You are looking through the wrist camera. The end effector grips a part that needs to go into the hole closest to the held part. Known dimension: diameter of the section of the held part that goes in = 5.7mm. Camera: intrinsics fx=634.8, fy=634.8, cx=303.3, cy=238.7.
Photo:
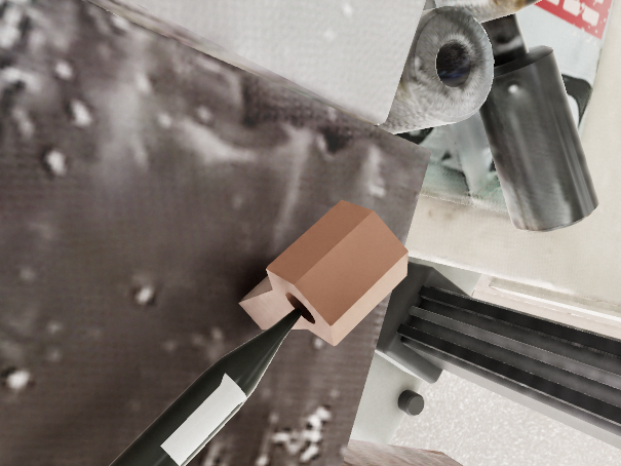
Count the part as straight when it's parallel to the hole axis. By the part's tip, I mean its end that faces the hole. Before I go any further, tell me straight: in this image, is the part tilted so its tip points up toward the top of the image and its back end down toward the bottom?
Yes

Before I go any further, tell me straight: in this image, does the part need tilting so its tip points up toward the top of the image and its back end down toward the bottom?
No

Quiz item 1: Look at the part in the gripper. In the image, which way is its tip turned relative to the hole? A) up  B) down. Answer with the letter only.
A

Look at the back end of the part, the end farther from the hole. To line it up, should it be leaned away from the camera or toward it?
Away

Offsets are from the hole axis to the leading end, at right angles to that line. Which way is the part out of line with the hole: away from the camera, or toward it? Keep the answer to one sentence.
It is out of line toward the camera.

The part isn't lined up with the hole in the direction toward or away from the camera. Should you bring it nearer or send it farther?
Farther
